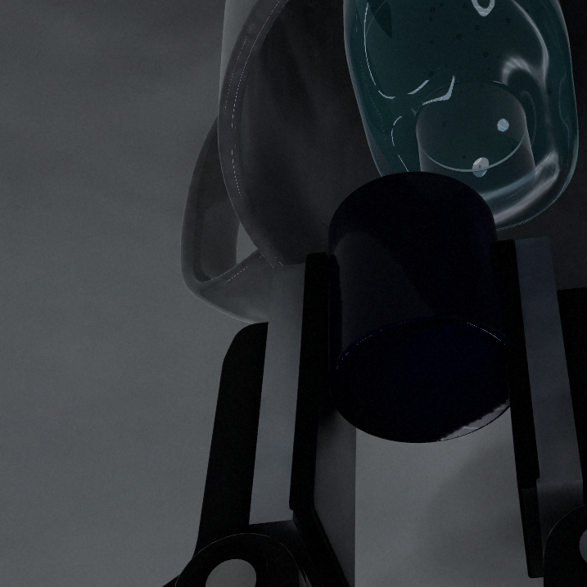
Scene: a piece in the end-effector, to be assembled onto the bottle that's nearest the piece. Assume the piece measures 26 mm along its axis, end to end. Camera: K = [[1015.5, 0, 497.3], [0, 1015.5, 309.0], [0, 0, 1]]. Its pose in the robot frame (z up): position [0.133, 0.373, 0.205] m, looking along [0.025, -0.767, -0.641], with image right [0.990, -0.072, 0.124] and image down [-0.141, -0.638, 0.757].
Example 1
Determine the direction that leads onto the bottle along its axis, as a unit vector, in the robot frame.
[0.00, 0.00, -1.00]
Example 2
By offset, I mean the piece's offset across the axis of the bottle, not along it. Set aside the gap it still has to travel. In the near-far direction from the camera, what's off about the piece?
It's too far from the camera.
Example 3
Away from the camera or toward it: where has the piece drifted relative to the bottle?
Away from it
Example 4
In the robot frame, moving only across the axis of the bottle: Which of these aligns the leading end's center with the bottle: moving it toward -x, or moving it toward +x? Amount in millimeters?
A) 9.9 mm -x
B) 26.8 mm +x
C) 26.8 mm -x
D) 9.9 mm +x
D
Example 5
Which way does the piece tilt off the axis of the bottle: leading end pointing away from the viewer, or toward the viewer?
away
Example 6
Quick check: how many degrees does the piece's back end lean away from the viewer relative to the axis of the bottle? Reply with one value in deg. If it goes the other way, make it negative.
-3
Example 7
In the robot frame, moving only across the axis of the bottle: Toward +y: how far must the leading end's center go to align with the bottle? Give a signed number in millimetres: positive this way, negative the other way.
6.8
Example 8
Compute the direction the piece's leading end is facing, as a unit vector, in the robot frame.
[-0.01, -0.05, -1.00]
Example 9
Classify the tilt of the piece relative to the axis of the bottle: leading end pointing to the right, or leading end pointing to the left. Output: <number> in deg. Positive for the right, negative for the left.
0
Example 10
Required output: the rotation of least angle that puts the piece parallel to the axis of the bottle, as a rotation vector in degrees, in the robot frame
[3, 0, 0]
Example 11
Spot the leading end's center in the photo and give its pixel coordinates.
(412, 235)
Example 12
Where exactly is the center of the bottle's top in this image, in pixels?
(470, 127)
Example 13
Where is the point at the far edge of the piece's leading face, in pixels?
(422, 293)
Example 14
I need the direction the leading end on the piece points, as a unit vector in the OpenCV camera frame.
[-0.13, -0.72, 0.68]
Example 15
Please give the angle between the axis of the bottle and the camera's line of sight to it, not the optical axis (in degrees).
40 degrees
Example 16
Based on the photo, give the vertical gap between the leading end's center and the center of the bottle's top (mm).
12.4 mm
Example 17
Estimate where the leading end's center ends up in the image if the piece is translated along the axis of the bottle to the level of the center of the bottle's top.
(406, 173)
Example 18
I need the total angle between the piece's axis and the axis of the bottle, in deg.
3 degrees
